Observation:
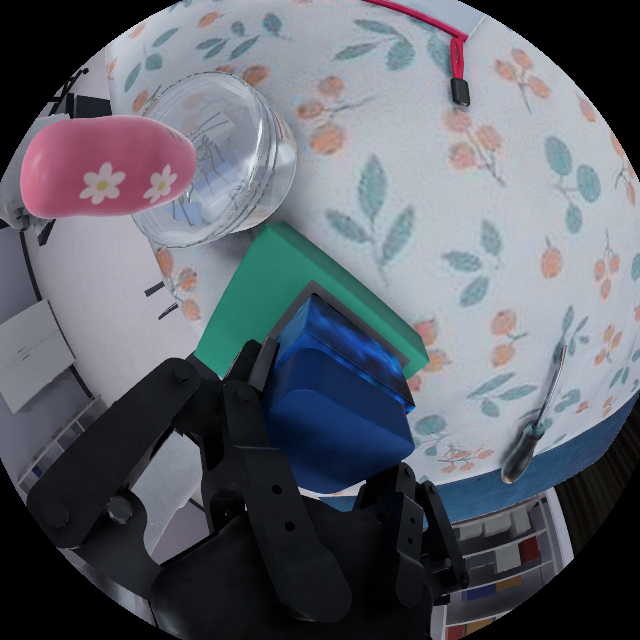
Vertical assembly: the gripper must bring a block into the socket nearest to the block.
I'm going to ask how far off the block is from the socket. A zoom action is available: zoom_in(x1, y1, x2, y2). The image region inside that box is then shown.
zoom_in(180, 250, 450, 520)
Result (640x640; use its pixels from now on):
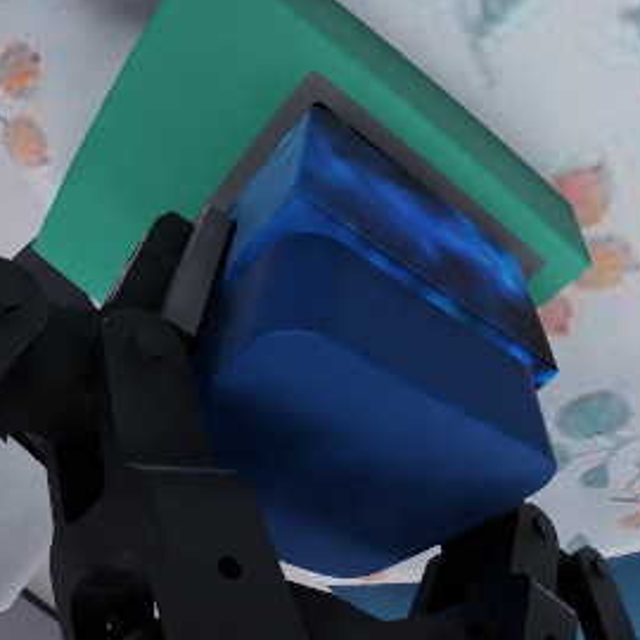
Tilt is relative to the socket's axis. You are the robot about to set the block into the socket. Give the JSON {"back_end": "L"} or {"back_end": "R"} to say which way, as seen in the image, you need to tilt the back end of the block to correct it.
{"back_end": "L"}
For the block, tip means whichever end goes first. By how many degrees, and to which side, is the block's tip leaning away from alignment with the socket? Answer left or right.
8.5 degrees, left
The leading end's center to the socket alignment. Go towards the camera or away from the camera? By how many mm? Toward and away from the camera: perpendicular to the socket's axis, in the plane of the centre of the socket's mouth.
2.7 mm away
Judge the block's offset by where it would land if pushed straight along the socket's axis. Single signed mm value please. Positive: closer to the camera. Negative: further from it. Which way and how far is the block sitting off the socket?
2.7
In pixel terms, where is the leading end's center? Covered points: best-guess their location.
(338, 275)
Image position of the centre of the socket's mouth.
(341, 267)
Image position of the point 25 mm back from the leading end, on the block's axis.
(334, 347)
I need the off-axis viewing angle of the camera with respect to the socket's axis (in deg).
37.0
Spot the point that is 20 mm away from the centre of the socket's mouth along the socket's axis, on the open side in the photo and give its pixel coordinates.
(325, 318)
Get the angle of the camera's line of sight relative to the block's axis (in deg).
37.2
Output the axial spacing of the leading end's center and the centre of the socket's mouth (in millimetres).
6.8
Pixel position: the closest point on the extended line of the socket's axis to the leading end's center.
(336, 283)
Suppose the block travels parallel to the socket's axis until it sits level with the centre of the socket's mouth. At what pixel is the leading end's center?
(342, 259)
